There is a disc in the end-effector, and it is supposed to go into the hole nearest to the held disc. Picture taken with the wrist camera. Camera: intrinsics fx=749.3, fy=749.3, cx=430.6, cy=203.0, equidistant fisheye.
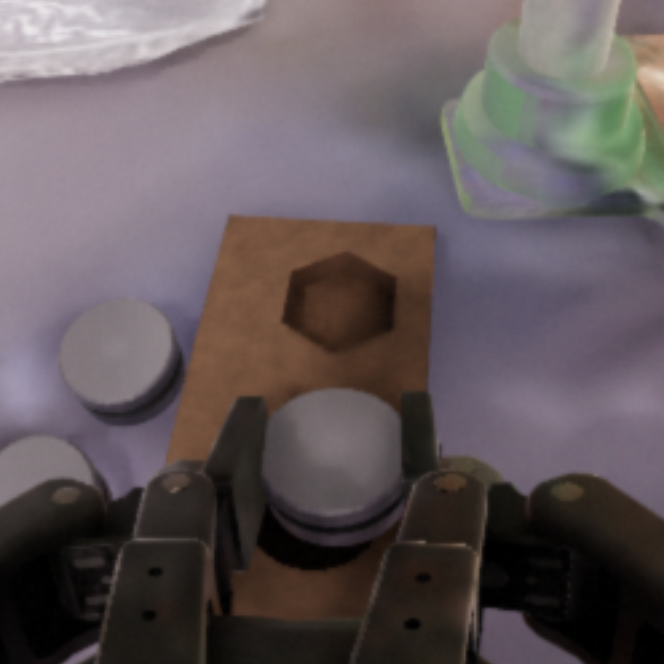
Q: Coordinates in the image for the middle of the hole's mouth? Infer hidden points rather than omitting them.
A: (313, 499)
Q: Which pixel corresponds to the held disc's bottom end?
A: (339, 485)
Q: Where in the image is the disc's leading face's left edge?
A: (268, 500)
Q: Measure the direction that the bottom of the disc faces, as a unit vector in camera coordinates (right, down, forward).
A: [0.00, 0.81, 0.59]
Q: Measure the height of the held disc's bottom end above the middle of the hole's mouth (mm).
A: 3.8
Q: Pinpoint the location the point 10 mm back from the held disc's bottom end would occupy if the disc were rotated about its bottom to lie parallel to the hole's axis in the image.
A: (335, 469)
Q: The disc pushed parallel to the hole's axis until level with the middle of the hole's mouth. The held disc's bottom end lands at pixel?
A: (340, 490)
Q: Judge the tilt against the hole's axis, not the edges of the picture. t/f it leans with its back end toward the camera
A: false
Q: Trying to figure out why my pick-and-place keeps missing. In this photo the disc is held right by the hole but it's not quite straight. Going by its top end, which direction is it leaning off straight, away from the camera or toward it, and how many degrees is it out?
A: Away from the camera, 11°
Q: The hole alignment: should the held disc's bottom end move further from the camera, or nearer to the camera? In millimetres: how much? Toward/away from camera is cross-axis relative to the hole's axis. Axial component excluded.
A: 0.5 mm nearer
